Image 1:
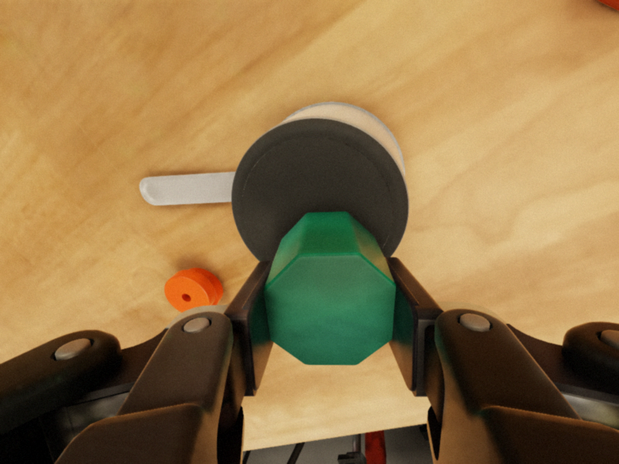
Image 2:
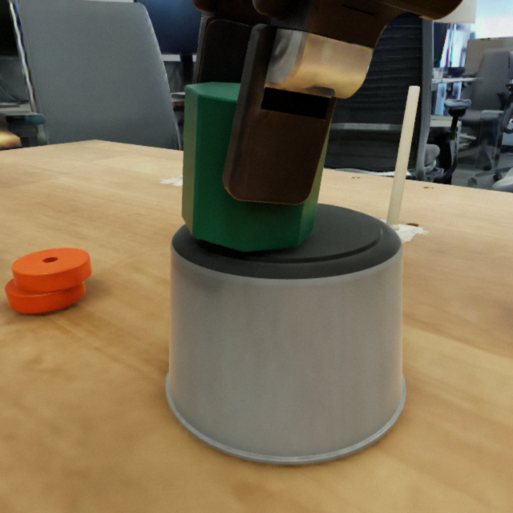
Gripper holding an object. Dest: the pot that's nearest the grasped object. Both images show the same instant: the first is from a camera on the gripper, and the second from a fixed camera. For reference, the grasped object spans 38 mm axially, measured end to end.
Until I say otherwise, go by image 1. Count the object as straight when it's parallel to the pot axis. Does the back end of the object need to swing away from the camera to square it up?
Yes

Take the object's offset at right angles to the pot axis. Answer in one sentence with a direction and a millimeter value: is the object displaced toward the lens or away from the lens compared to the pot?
It is displaced 13 mm away from the lens.

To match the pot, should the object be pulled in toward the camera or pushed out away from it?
Pulled in

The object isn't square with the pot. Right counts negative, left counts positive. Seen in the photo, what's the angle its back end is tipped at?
-6°

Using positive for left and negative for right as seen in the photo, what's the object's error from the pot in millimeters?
-10 mm

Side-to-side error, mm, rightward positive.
10 mm
